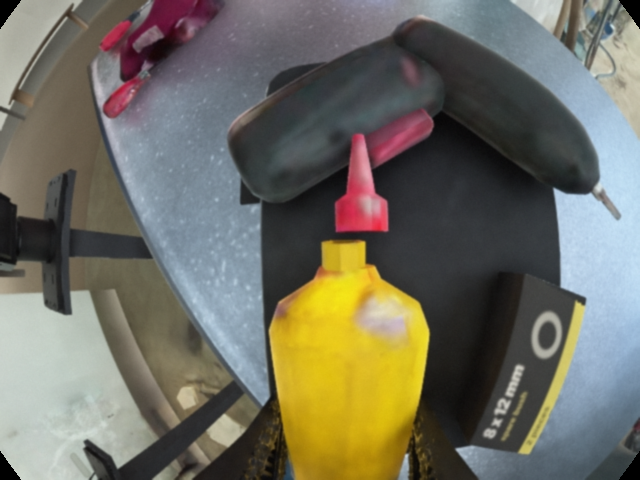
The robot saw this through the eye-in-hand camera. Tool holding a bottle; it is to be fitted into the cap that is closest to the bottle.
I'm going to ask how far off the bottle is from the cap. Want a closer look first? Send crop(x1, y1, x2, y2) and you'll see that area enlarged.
crop(260, 190, 420, 350)
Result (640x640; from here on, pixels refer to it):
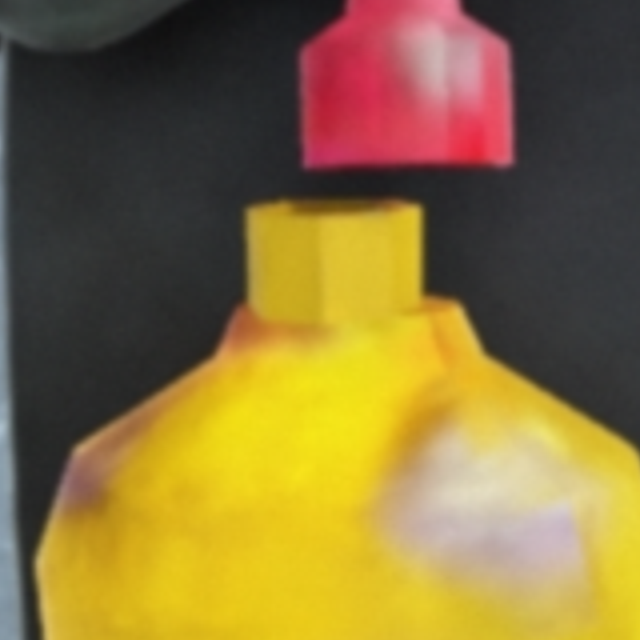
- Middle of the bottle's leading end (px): (332, 206)
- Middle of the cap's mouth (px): (407, 163)
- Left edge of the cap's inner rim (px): (318, 163)
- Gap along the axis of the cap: 4.0 mm
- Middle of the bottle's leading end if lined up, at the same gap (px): (407, 205)
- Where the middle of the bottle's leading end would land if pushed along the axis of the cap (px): (332, 161)
